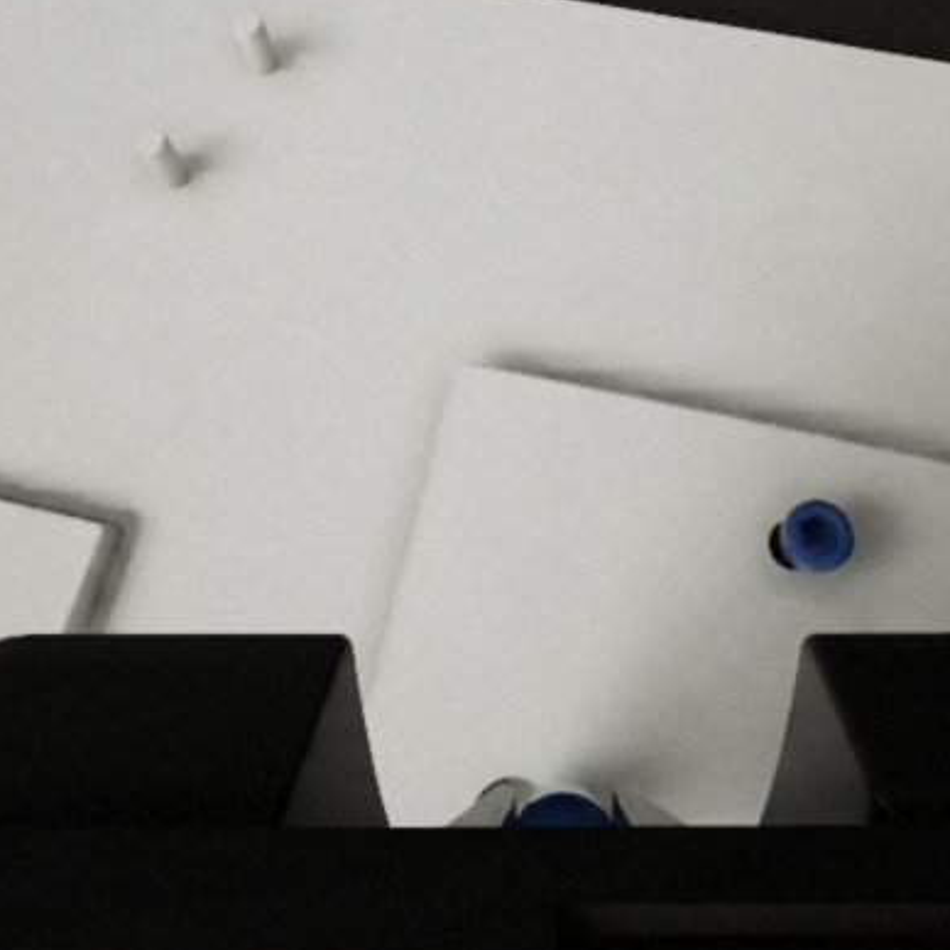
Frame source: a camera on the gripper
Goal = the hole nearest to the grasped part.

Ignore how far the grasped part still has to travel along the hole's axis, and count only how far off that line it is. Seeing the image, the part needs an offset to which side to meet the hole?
The left

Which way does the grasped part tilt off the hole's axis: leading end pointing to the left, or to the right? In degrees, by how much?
Hard to tell from this view: somewhere between 7° left and 34° right. A closer look or another angle would help.

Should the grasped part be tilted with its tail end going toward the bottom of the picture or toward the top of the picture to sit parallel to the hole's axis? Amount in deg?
Unclear from this view: probably between 7° up and 34° down. I'd look again from closer, or from another side.
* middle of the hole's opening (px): [512, 832]
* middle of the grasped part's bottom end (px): [565, 836]

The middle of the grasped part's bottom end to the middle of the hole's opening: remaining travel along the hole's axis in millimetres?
Hard to tell when looking along the axis: probably 0 to 20 mm. A look from the side would help.
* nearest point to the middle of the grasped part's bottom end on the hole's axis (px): [511, 835]
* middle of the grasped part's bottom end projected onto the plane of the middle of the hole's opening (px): [565, 833]
